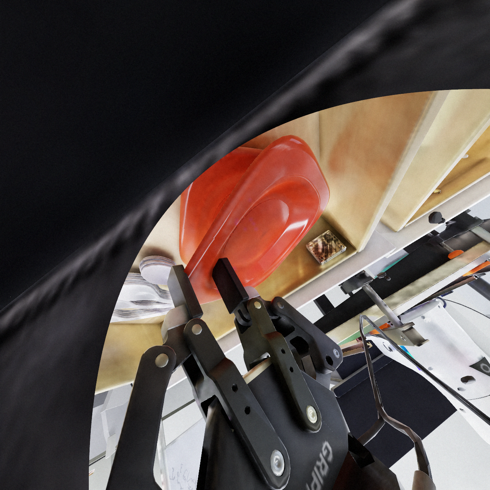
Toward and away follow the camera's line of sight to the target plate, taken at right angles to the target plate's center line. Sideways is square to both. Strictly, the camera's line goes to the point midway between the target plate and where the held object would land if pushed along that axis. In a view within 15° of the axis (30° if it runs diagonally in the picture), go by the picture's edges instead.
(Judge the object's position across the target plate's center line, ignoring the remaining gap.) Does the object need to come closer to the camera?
No.

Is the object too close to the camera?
Yes.

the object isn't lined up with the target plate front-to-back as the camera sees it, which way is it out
forward, toward the camera

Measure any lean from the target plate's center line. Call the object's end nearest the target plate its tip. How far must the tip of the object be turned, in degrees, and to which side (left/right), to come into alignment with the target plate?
11 degrees, right

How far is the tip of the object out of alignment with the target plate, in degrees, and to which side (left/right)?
11 degrees, left

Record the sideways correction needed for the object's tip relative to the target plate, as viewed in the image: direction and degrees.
Right, 11°
